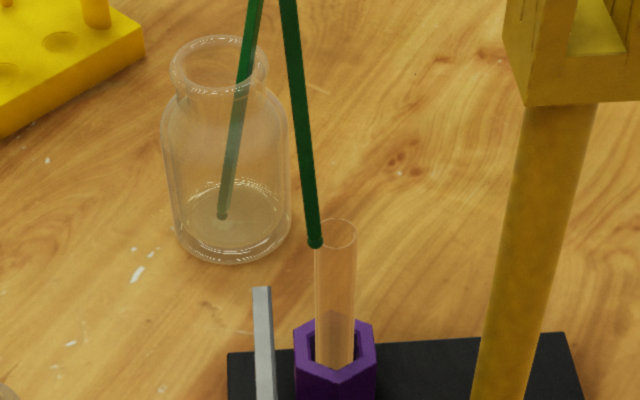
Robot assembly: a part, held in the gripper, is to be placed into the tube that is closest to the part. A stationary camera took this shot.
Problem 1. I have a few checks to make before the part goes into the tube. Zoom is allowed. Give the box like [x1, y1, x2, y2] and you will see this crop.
[220, 150, 380, 310]
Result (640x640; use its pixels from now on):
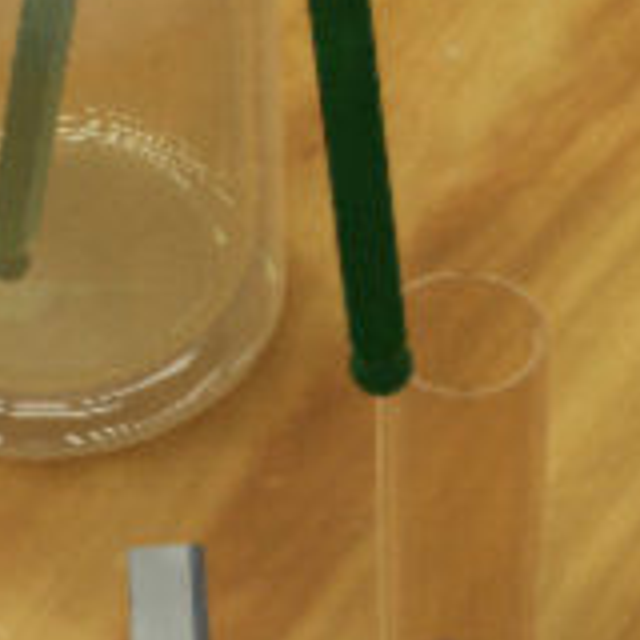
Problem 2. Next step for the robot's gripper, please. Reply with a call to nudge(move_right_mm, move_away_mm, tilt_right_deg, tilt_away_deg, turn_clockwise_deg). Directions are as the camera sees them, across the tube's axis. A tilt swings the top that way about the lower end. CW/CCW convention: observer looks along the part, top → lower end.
nudge(5.6, 7.1, 5, -5, 0)
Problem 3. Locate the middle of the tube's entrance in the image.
(464, 332)
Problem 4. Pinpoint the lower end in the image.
(383, 388)
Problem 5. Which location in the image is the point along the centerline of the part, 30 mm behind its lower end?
(344, 51)
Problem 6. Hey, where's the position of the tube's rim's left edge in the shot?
(389, 332)
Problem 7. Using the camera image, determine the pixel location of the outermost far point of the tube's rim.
(463, 278)
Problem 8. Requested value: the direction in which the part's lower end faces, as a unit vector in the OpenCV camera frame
[0.08, 0.76, 0.65]
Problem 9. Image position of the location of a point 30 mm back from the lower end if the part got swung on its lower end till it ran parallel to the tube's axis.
(382, 79)
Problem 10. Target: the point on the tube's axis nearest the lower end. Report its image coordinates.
(464, 313)
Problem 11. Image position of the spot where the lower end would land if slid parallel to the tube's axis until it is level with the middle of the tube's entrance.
(383, 407)
